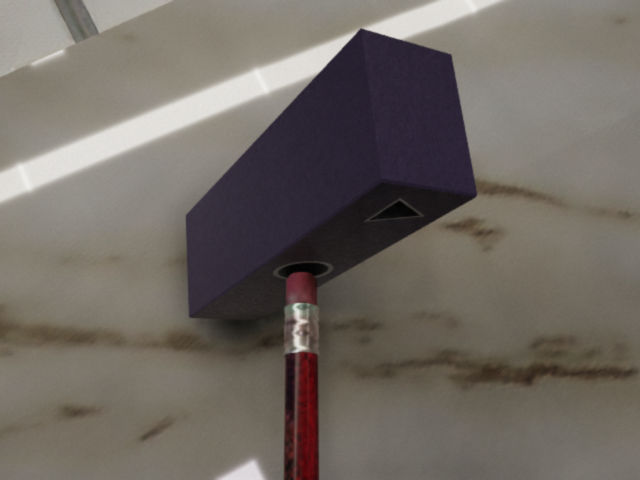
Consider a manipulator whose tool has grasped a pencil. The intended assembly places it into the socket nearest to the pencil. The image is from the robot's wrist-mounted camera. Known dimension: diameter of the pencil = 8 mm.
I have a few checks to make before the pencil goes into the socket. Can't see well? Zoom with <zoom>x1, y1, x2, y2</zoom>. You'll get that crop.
<zoom>220, 220, 440, 440</zoom>
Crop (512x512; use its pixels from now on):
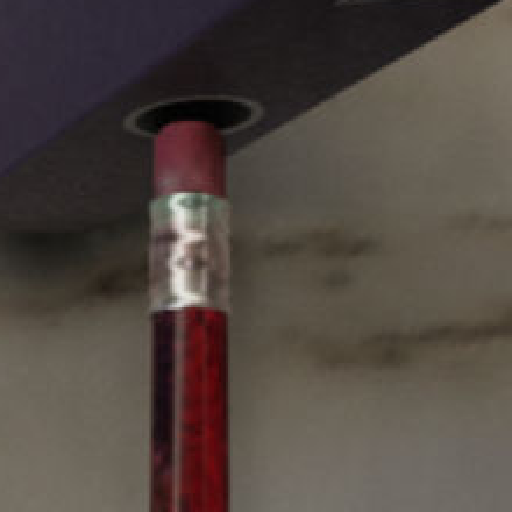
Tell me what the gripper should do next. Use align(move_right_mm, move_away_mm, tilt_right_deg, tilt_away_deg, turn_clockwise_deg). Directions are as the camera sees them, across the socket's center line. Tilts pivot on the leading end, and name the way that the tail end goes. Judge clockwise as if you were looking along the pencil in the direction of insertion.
align(0.5, 8.1, 5, 5, 0)
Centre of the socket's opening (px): (193, 118)
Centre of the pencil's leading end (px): (190, 131)
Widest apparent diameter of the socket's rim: 118 px
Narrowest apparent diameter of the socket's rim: 35 px
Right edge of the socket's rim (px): (252, 112)
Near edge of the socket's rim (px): (192, 100)
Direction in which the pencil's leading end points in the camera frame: [-0.01, -0.91, 0.41]
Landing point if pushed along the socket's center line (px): (187, 95)
